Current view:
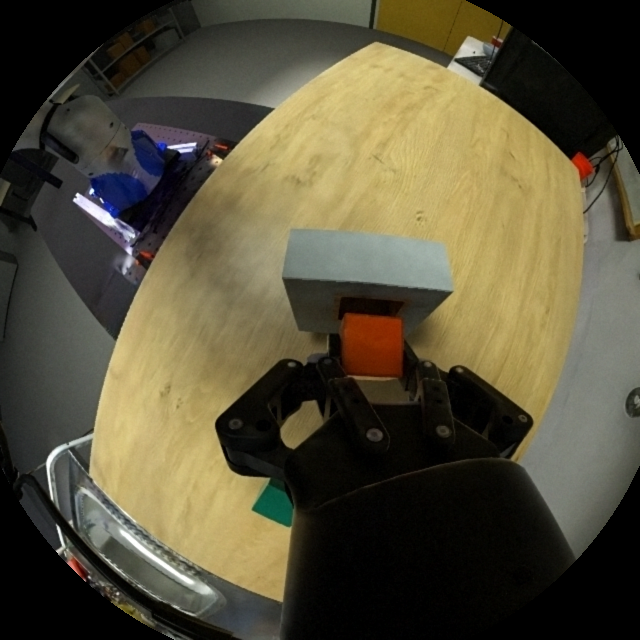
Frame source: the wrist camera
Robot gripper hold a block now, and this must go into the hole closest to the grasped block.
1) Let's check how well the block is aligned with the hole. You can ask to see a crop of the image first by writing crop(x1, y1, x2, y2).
crop(320, 290, 450, 420)
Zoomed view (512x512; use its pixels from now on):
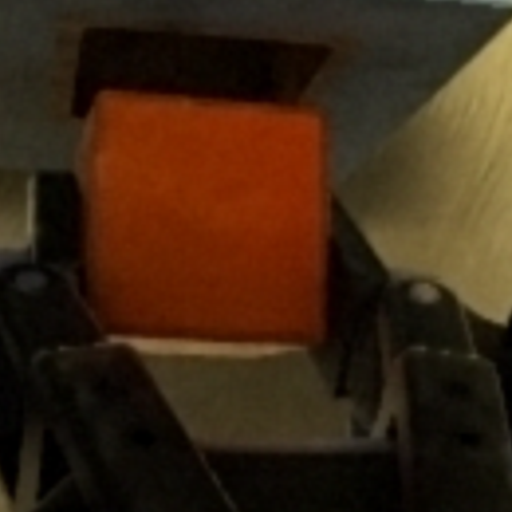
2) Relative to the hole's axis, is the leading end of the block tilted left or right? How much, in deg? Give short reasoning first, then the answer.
Leading end at (191, 128)
30 mm back along its center line: (184, 294)
If it were straight, that would be at (188, 293)
The difference has a component of 3.7 px left
At about 5.77 px/mm, that's 3.7 / 5.77 = 0.6 mm
Its rear end leans asin(0.6 / 30) = 1° that way, so its leading end points right
Answer: right, 1 deg
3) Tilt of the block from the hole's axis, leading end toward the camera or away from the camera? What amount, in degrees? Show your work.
If it were straight, the block would be seen about 70° from end-on
It's seen about 74° from end-on
Its rear end leans 74 - 70 = 4° away from the camera, so its leading end points toward the camera
Answer: toward, 4 deg
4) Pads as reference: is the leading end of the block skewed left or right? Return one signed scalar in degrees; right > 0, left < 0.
1
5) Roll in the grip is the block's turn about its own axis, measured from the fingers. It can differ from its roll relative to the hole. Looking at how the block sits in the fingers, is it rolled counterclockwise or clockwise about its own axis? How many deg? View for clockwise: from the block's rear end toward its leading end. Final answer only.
0 deg
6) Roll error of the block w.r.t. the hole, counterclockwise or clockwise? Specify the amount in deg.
clockwise, 2 deg
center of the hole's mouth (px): (191, 85)
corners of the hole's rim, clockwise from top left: (83, 26), (337, 45), (273, 131), (68, 118)
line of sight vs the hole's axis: 68 deg
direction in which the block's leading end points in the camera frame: [0.09, -0.96, 0.28]
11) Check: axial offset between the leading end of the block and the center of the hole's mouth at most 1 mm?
no
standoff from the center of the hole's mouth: 8.3 mm
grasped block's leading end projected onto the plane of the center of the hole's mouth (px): (192, 85)
